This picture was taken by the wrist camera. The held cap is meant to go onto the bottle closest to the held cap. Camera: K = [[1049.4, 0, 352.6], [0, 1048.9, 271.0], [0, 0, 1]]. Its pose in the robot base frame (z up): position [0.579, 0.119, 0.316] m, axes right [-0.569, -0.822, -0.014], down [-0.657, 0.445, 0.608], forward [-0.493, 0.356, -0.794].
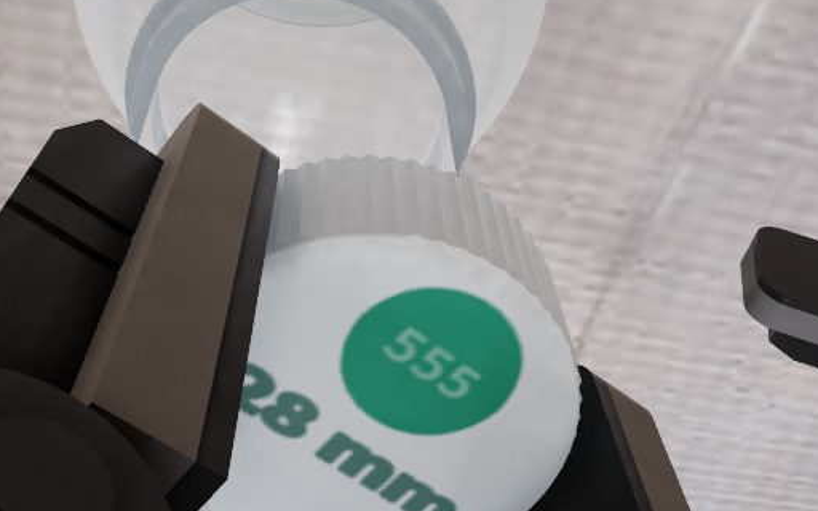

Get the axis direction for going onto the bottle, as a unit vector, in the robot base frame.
[0.00, 0.00, -1.00]
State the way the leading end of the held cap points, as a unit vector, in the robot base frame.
[-0.09, 0.07, -0.99]
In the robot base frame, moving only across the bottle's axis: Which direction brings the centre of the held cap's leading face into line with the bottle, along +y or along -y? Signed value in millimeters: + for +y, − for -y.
-0.4
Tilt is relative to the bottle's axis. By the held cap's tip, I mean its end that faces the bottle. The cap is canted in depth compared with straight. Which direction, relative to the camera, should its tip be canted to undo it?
Toward the camera
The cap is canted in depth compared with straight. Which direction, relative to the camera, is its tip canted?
Away from the camera
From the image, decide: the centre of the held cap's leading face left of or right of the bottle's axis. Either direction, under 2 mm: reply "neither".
Right
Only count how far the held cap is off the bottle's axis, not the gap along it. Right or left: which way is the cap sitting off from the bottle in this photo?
right
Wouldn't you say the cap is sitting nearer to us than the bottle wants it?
No
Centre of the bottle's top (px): (294, 207)
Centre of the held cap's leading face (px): (365, 325)
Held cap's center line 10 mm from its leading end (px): (365, 401)
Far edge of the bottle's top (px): (291, 333)
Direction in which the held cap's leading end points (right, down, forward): [0.01, -0.51, 0.86]
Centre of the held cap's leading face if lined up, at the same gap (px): (291, 235)
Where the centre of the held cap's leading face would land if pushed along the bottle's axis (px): (365, 296)
